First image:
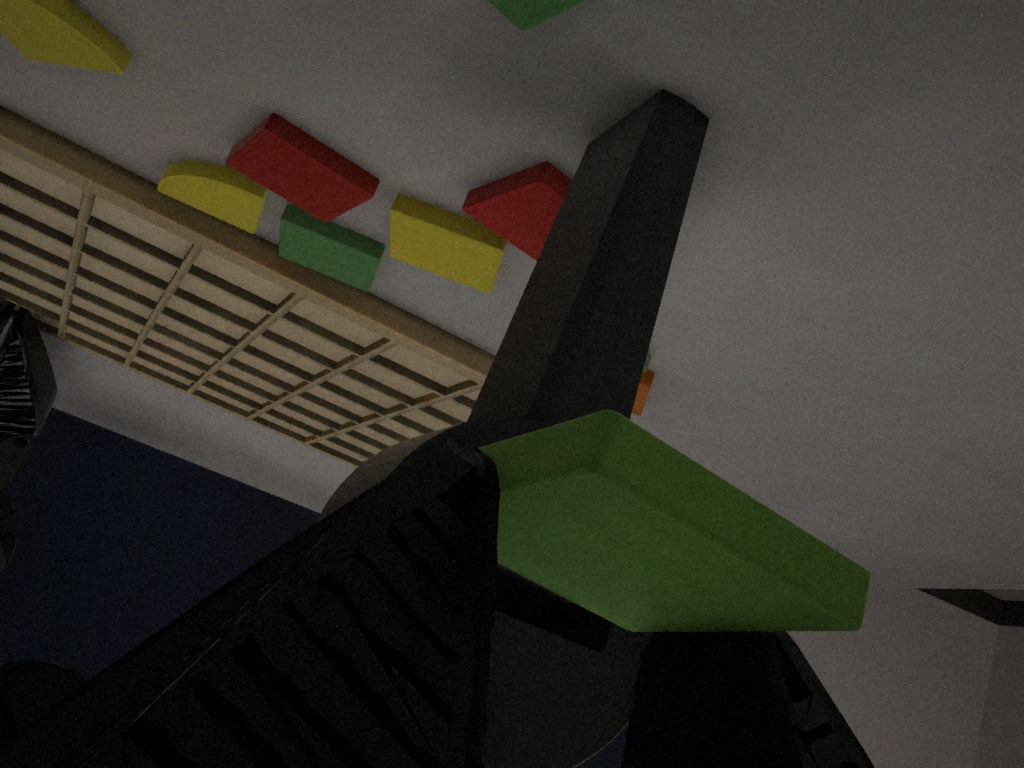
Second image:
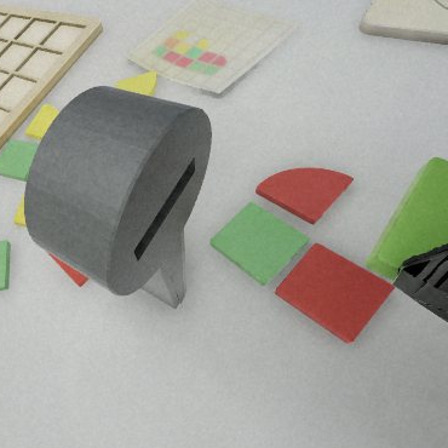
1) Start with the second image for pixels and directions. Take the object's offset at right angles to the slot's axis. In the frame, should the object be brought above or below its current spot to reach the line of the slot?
Below
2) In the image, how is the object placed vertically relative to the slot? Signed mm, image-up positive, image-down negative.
+15.5 mm
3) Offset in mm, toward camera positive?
-7.9 mm
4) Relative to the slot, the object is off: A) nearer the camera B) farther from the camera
B
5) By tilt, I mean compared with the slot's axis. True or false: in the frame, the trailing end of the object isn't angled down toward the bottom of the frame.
False
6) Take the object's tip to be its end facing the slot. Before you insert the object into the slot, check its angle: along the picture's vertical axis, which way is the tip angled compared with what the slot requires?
Up
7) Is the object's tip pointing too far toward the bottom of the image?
No
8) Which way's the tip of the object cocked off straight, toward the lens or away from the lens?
Toward
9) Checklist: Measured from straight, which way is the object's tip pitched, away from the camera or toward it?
The tip is pitched 2.9° toward the camera.
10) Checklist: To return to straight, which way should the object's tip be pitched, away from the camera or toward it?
The tip should be pitched 2.9° away from the camera.
